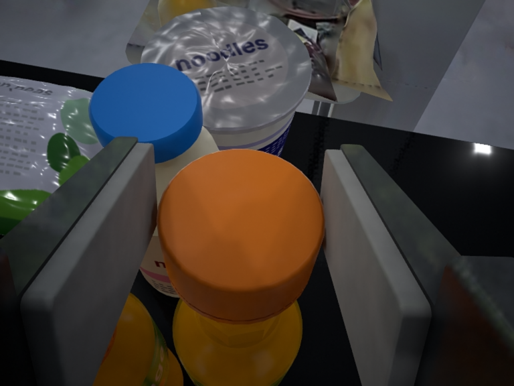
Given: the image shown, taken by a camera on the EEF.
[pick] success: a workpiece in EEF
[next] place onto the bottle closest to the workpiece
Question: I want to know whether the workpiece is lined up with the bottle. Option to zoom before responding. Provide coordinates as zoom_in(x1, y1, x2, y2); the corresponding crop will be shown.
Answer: zoom_in(90, 80, 350, 340)
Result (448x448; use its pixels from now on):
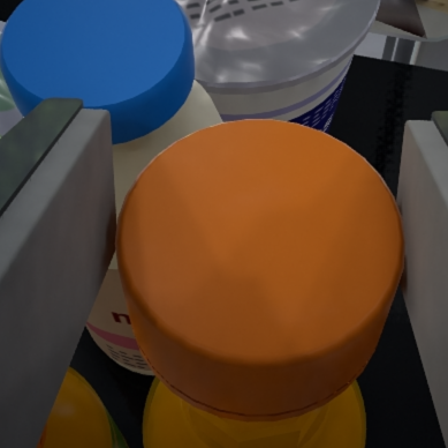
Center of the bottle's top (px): (256, 362)
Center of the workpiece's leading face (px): (258, 297)
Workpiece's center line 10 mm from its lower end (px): (260, 260)
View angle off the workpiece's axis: 26°
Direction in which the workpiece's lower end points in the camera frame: [-0.06, 0.56, 0.83]
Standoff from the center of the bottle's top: 0.0359 m

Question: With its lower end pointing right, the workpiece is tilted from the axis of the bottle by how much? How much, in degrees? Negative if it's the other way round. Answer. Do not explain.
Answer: -1

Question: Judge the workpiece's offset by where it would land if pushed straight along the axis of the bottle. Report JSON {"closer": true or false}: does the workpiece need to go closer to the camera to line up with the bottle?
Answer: {"closer": false}

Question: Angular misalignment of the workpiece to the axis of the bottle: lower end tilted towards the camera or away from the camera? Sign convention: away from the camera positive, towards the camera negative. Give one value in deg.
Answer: -3
